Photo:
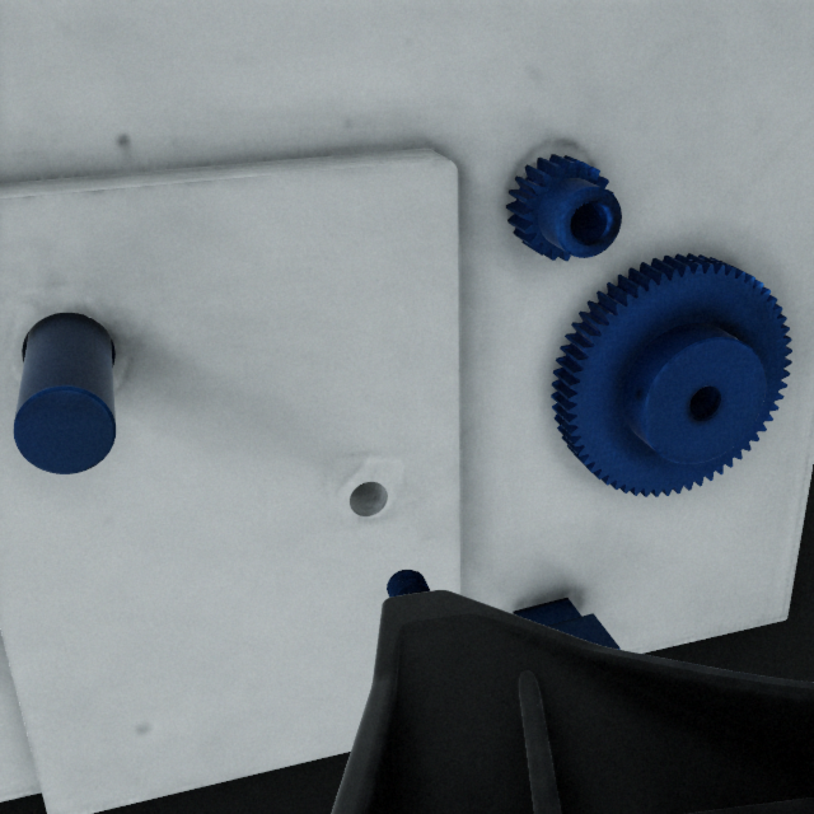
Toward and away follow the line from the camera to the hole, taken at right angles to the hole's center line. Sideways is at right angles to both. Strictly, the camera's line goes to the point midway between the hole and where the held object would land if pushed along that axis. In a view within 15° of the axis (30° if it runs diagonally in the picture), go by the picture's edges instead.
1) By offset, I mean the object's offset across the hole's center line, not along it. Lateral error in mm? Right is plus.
-1.4 mm

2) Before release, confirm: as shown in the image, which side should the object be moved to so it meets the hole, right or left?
Right

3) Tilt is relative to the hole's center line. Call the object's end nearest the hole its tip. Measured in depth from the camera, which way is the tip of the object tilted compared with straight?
Away from the camera

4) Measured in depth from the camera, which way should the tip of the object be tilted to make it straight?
Toward the camera

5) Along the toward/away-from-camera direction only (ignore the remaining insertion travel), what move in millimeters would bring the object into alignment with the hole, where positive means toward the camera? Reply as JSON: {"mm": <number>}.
{"mm": 2.7}

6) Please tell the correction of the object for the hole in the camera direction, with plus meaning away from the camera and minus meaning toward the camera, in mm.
-2.7 mm
